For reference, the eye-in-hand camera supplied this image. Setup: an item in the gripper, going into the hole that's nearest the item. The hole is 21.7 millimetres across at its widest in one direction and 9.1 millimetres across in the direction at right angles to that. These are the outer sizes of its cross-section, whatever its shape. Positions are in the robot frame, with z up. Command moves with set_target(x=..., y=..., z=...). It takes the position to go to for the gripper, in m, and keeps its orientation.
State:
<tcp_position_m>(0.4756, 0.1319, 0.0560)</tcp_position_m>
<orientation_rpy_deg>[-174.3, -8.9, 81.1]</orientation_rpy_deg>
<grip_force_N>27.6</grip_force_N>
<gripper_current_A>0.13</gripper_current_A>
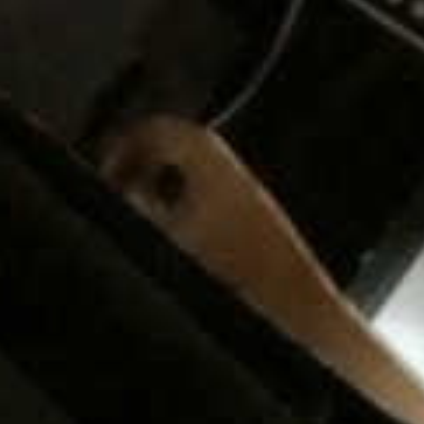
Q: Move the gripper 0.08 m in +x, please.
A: set_target(x=0.5556, y=0.1319, z=0.0560)
